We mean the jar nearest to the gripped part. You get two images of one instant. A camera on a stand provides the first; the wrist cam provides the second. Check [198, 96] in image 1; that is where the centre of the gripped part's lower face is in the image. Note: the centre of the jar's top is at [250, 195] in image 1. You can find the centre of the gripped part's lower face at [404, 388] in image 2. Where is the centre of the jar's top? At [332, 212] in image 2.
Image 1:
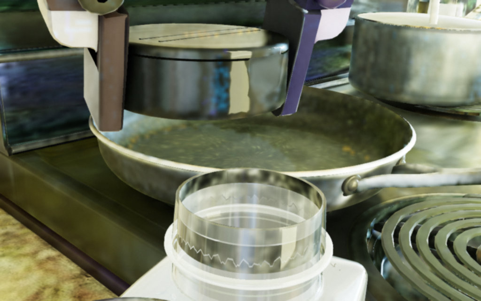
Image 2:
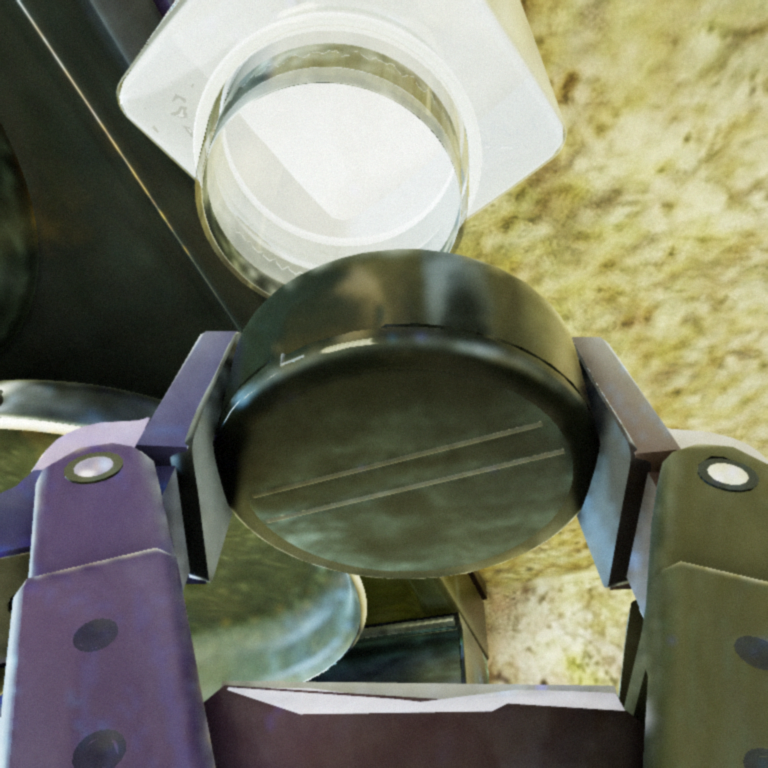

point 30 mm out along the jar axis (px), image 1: [255, 105]
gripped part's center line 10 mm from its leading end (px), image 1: [198, 64]
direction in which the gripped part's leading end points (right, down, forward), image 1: [-0.04, 0.94, 0.34]
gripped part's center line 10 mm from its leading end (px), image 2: [404, 435]
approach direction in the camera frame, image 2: [0.02, -0.71, 0.70]
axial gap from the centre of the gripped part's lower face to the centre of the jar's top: 30.4 mm
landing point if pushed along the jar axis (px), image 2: [404, 275]
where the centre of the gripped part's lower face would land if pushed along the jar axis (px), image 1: [197, 185]

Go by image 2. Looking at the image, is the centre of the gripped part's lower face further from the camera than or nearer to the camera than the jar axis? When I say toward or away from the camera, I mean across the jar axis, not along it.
further

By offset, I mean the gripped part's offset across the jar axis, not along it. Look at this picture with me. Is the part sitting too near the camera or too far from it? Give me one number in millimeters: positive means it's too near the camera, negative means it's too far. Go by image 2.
-12.8 mm

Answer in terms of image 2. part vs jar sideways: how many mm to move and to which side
14.1 mm, left

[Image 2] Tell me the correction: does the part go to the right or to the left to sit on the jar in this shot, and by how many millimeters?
To the left, 14.1 millimeters
